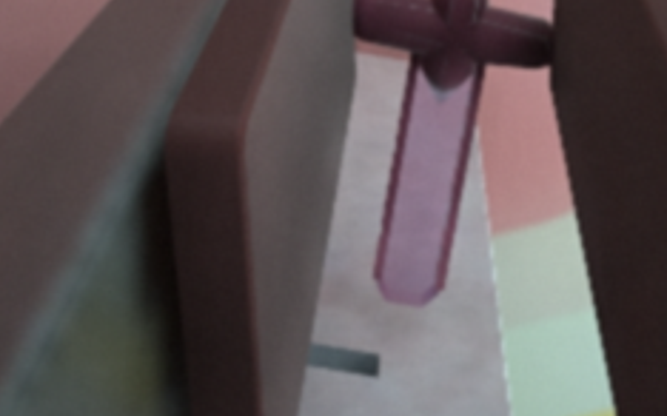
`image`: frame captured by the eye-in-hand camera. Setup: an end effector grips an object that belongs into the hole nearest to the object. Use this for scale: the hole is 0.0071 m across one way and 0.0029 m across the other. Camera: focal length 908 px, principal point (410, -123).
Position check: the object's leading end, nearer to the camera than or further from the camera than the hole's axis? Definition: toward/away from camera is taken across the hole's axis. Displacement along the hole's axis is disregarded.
further
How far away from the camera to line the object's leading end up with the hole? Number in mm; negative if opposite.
-3.8
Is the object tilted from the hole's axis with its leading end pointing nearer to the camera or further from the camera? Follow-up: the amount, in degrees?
0.2° further
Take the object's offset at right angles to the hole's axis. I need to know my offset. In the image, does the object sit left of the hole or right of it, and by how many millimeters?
Right of it, 4.7 mm
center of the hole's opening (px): (339, 359)
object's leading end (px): (404, 297)
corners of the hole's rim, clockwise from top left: (301, 341), (380, 354), (378, 377), (296, 363)
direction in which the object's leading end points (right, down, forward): [-0.16, 0.97, 0.16]
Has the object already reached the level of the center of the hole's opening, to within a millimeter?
no
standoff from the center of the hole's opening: 4.5 mm
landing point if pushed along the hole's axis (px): (396, 341)
